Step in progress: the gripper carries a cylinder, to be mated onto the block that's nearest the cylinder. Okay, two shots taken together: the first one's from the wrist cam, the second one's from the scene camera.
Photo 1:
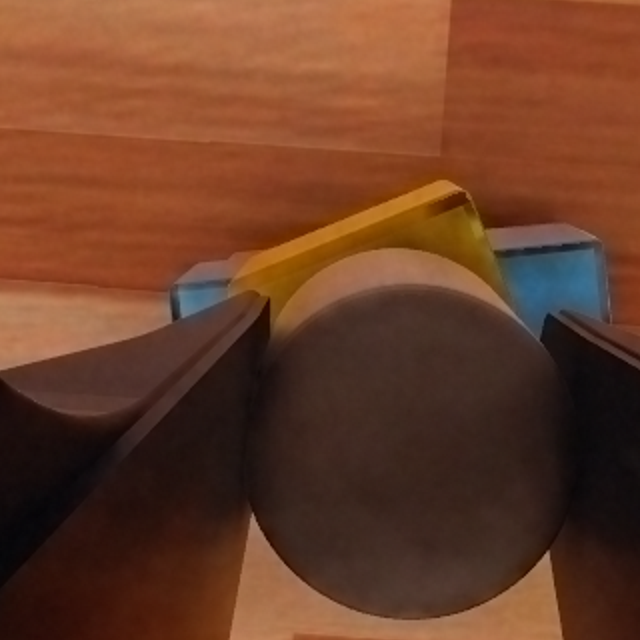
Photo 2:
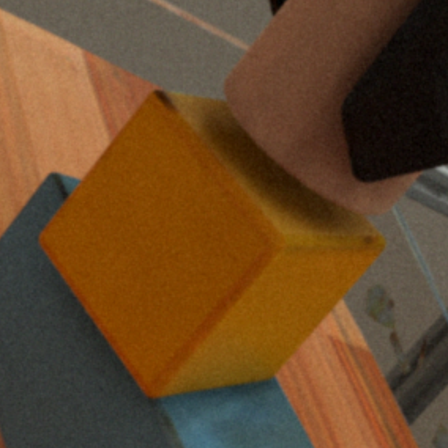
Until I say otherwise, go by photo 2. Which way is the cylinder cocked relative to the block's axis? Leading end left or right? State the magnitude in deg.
0.0 degrees
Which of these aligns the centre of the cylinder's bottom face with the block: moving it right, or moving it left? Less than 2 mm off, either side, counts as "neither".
neither
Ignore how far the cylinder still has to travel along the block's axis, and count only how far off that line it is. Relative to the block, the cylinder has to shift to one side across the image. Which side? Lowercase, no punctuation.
left
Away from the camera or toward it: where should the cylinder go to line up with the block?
Toward it
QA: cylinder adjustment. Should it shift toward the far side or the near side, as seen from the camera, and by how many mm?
Near side, 1.1 mm
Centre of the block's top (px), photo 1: [393, 356]
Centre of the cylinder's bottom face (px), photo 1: [394, 380]
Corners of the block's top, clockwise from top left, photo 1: [221, 286], [467, 186], [566, 426], [320, 525]
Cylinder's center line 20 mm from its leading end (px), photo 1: [403, 424]
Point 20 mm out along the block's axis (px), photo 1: [400, 394]
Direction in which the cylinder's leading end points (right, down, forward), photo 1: [0.01, -0.03, 1.00]
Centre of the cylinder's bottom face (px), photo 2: [306, 145]
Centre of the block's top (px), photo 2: [276, 166]
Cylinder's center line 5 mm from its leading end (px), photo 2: [328, 118]
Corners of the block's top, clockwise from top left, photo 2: [150, 83], [271, 104], [393, 243], [282, 242]
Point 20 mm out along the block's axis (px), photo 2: [365, 57]
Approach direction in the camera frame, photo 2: [-0.61, 0.75, 0.25]
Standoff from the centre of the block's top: 4.7 mm
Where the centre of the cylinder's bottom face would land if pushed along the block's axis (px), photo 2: [285, 170]
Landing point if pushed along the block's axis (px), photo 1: [393, 372]
